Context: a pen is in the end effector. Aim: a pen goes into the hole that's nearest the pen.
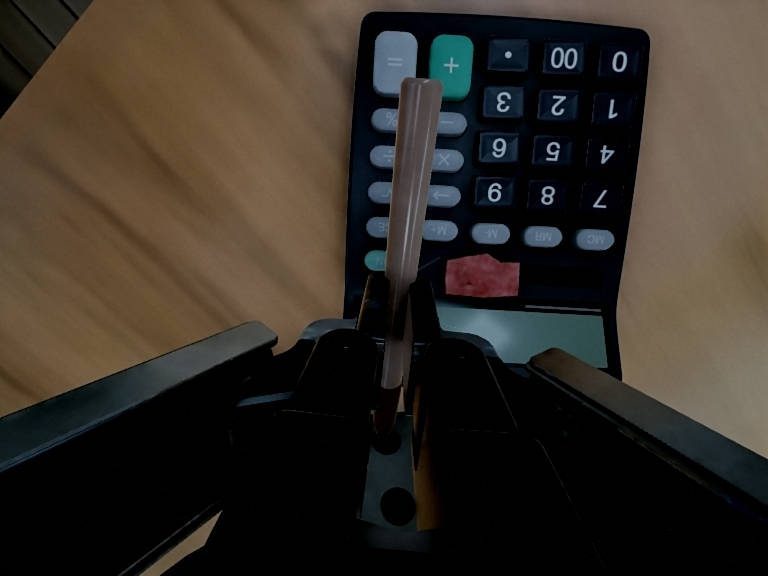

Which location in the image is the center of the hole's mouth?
(386, 440)
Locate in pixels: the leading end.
(382, 436)
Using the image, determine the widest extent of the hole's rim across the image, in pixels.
31 px
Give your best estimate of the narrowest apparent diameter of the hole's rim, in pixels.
27 px
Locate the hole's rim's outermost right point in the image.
(401, 442)
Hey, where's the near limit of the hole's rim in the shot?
(384, 454)
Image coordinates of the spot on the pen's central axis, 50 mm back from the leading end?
(392, 346)
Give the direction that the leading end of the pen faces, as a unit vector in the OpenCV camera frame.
[-0.07, 0.85, 0.52]
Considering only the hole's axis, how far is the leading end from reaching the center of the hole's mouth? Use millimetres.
2.1 mm
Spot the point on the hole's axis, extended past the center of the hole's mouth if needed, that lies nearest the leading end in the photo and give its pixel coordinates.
(386, 437)
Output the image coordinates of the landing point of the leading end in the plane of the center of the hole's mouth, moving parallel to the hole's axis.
(381, 439)
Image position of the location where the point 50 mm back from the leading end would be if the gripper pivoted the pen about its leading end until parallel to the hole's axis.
(392, 346)
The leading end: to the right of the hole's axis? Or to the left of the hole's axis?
Left
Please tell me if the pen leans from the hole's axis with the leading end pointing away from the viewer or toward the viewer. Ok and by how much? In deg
0°
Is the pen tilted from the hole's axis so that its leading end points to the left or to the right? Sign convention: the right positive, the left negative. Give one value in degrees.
0
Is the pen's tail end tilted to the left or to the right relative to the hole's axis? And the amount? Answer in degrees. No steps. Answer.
0°
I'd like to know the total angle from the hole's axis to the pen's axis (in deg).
0°
